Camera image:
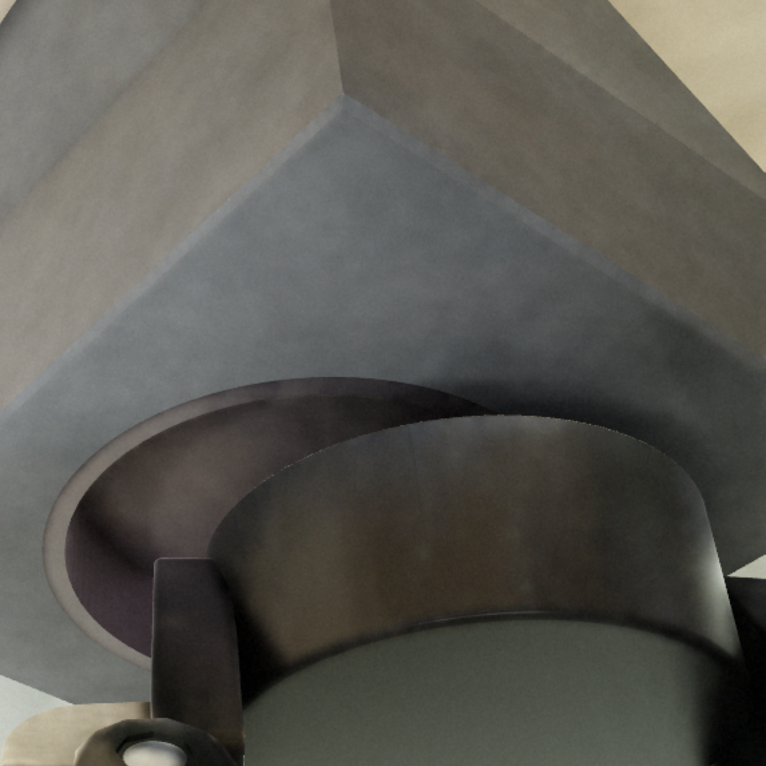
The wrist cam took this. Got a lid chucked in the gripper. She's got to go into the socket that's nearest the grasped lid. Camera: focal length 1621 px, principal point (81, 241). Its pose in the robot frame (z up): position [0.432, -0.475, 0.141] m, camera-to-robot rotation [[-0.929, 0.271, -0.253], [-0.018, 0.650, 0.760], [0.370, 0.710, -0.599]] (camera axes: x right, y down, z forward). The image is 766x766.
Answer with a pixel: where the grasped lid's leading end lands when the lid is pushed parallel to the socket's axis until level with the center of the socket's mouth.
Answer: (440, 509)
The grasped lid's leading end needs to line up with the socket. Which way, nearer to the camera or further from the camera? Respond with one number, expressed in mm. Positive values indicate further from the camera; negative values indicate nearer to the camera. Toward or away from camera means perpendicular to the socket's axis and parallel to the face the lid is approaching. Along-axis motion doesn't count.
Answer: 5.6
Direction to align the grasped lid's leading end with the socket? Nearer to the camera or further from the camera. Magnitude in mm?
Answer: 5.6 mm further
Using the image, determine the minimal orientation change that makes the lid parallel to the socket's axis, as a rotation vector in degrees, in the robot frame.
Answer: [4, 2, -2]
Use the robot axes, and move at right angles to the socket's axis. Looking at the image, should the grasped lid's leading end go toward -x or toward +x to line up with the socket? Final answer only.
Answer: +x
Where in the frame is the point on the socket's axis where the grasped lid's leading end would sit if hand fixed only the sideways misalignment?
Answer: (308, 600)
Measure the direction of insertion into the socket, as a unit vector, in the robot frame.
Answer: [-0.40, 0.10, -0.91]
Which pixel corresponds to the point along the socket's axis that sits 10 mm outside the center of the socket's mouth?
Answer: (311, 635)
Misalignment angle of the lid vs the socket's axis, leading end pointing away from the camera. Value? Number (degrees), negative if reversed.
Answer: -5
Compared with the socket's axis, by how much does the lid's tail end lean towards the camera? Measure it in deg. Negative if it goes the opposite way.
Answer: -5
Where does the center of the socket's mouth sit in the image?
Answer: (304, 554)
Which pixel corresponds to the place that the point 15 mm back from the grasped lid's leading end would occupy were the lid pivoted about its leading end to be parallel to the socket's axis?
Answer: (470, 688)
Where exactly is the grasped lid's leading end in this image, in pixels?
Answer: (448, 555)
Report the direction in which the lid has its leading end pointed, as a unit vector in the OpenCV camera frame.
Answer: [0.00, -0.75, 0.66]
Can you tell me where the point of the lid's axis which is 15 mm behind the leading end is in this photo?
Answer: (472, 694)
